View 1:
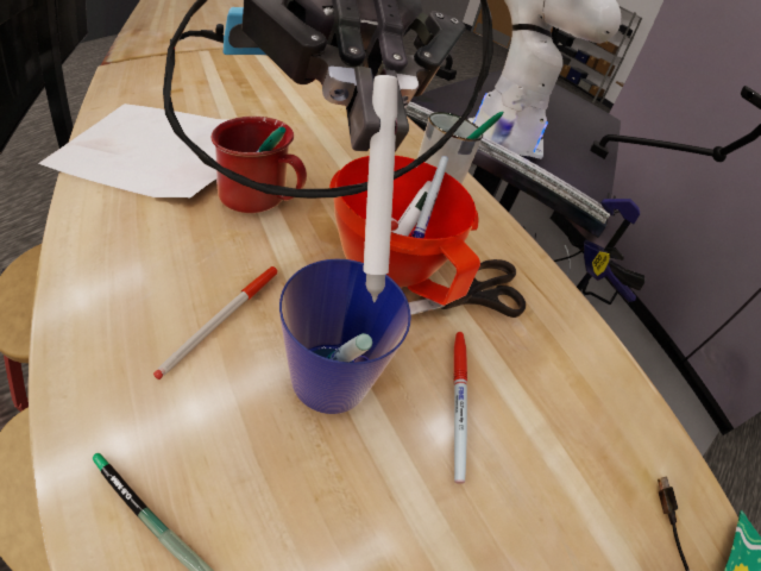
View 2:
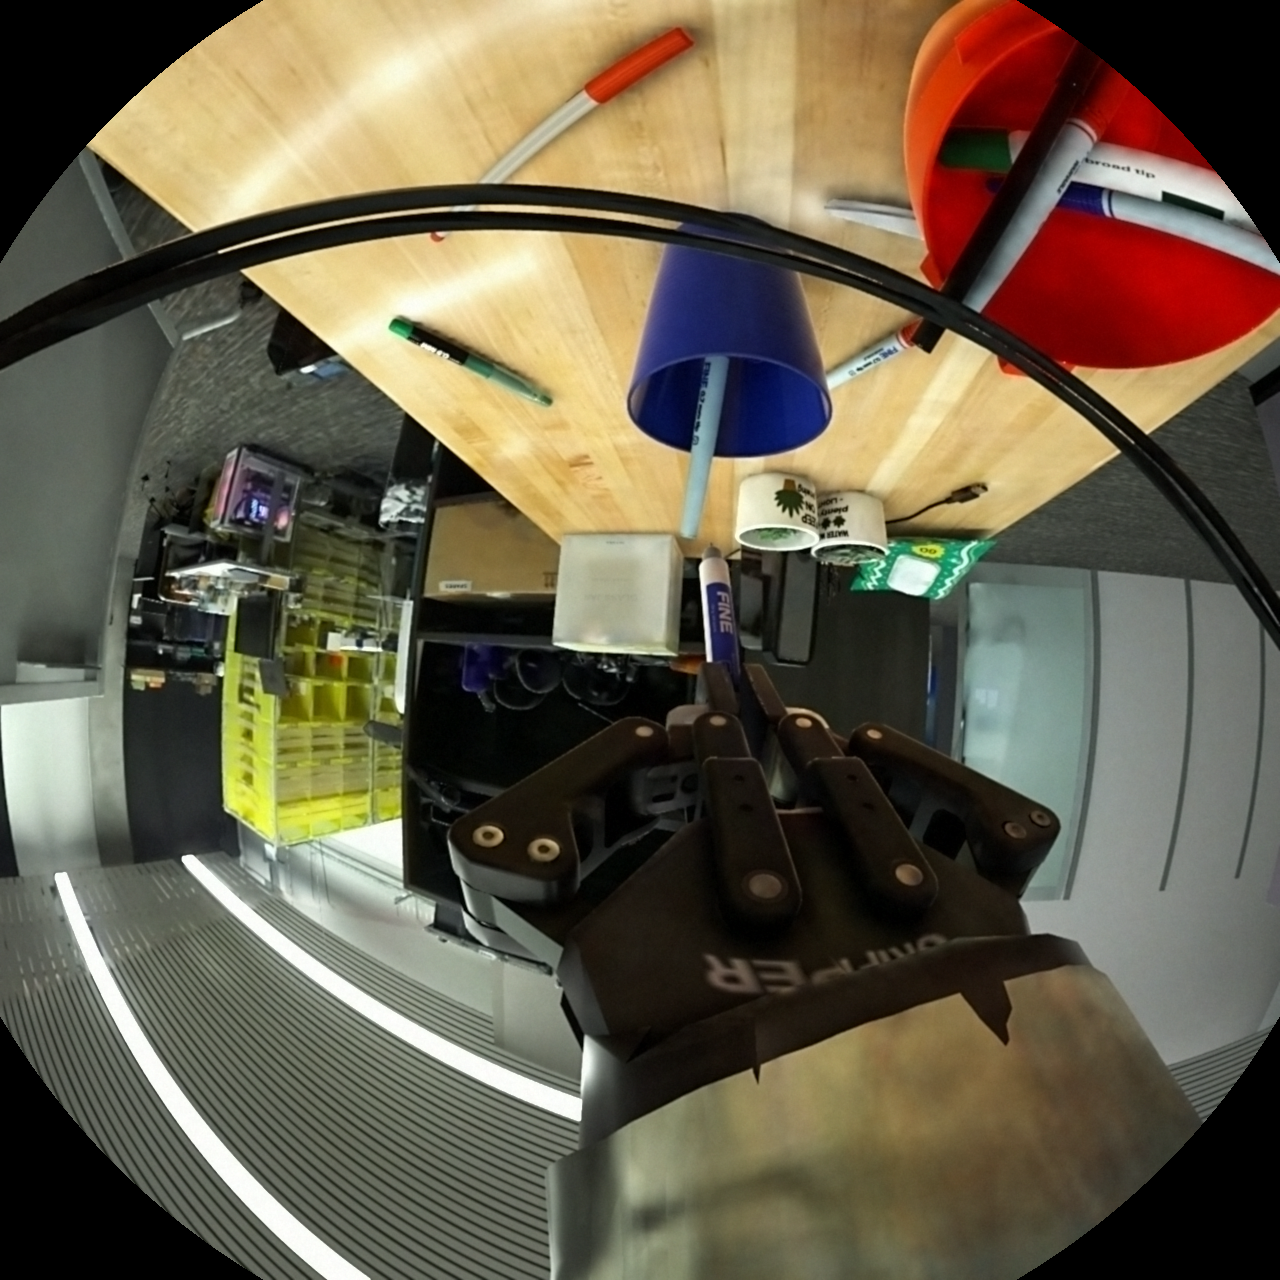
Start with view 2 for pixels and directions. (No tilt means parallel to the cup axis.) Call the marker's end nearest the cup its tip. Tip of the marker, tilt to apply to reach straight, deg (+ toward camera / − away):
32°
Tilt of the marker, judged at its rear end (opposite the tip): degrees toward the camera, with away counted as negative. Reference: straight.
32°
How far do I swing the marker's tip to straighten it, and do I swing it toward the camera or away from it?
32°, toward the camera
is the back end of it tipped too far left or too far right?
right
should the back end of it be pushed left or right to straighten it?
left
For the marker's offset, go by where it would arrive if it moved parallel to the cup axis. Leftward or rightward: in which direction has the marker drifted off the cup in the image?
Leftward
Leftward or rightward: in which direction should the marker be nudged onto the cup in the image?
Rightward
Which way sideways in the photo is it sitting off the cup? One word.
left
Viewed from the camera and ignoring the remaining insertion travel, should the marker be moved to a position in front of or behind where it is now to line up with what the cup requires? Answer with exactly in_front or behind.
in_front
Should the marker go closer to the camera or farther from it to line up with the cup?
Closer
